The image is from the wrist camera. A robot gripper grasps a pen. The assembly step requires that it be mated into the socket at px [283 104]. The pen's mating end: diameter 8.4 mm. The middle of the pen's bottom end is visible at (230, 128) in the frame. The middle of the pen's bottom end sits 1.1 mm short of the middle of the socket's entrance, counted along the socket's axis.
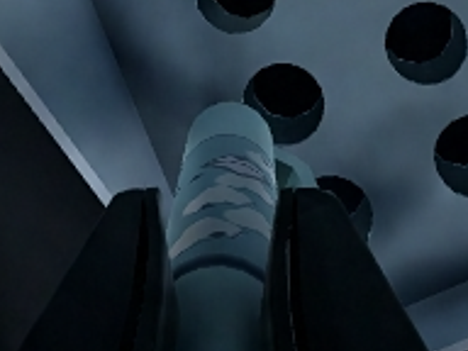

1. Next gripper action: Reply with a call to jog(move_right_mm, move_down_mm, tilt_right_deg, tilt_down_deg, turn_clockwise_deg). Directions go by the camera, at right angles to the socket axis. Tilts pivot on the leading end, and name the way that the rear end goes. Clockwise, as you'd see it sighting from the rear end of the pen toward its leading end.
jog(7.3, -3.3, -4, 1, 0)
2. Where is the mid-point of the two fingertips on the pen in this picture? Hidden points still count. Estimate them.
(213, 268)
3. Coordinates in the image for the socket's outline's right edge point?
(324, 105)
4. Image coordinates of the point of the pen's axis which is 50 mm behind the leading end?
(224, 210)
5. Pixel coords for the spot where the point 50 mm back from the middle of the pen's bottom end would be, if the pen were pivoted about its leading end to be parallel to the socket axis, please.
(187, 219)
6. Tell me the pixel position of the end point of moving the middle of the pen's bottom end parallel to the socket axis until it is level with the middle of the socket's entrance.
(231, 127)
